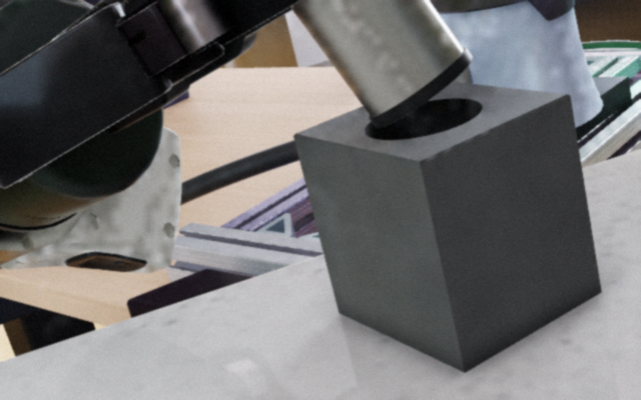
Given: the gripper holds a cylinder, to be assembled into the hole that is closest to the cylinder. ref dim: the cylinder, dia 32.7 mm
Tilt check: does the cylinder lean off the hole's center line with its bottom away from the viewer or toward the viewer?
Toward
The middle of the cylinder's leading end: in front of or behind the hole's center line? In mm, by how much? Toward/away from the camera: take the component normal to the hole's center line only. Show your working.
Bottom at (424,93), hole at (422,118)
Gap along the axis ≈ 7.5 mm
Pushed straight in, it lands at (429,118)
Its miss has a component of 1.6 px toward the viewer
Scale that way ≈ 1.0 px/mm
Offset = 1.6 / 1.0 = 1.6 mm
Final answer: In front, 1.6 mm
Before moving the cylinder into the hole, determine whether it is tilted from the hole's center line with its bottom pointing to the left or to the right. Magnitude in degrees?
Right, 24°
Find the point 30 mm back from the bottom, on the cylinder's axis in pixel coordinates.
(360,4)
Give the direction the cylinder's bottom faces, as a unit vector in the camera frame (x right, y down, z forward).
[0.60, 0.79, 0.17]
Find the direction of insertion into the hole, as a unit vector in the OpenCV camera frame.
[0.23, 0.91, 0.33]
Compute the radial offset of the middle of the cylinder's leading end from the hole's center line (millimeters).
2.4 mm
